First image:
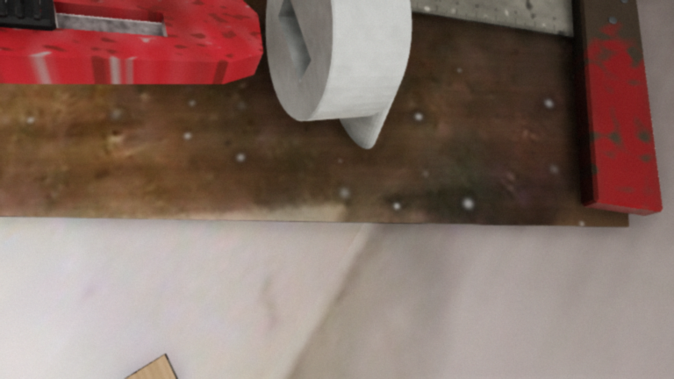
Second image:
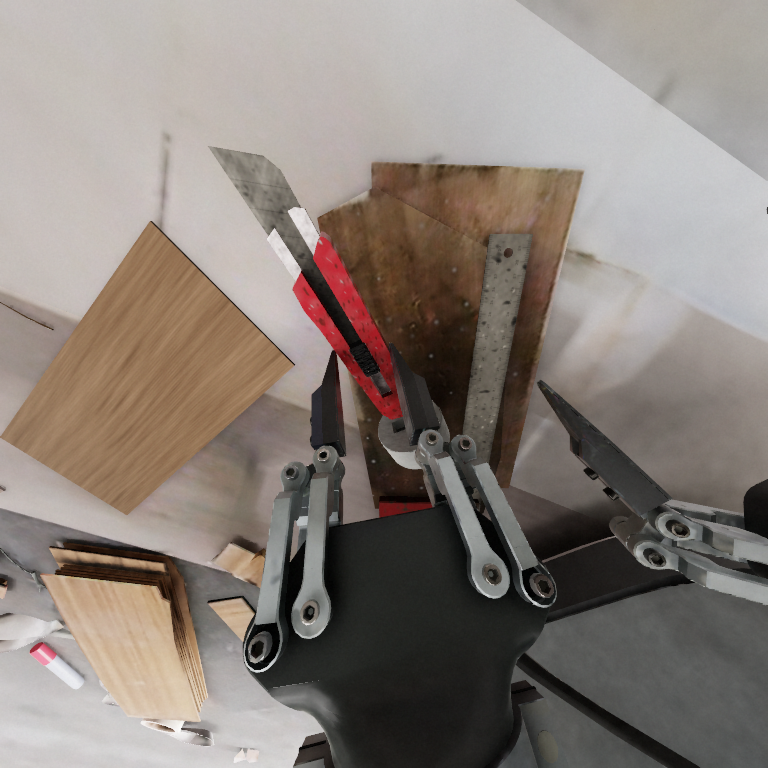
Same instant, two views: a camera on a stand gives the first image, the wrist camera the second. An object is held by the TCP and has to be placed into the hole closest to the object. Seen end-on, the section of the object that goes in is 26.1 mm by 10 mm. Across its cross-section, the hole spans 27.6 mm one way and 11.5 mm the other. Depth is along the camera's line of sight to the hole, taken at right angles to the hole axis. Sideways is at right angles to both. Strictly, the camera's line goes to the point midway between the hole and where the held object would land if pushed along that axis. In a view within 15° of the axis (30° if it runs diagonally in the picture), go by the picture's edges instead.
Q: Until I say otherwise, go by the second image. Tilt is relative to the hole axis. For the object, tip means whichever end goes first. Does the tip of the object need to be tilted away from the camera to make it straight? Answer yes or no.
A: no

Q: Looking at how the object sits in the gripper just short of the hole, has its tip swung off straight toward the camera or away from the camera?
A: Its tip has swung 3° away from the camera.

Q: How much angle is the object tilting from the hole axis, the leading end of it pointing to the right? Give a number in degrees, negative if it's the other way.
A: 0

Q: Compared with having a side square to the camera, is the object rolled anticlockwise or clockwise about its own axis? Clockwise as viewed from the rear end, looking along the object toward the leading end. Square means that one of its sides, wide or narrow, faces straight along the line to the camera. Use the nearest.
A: clockwise

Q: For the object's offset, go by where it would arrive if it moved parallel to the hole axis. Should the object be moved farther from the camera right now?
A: No

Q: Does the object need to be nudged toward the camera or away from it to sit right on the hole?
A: Toward it

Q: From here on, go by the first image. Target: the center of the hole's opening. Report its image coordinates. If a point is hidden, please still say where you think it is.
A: (293, 36)

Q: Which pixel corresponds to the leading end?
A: (257, 38)

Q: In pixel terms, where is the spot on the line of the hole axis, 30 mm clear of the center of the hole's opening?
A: (198, 33)

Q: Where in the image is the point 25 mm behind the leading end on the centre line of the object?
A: (173, 31)

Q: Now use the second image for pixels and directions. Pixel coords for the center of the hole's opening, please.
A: (408, 422)

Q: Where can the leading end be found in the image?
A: (403, 411)

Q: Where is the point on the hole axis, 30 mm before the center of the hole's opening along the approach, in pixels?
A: (394, 398)

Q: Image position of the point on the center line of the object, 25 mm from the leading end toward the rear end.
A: (391, 392)

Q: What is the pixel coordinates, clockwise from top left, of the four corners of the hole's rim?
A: (391, 422), (422, 410), (425, 421), (393, 433)

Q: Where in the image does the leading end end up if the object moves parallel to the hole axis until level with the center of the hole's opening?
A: (408, 420)

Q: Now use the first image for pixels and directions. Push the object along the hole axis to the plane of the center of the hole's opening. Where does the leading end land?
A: (291, 39)
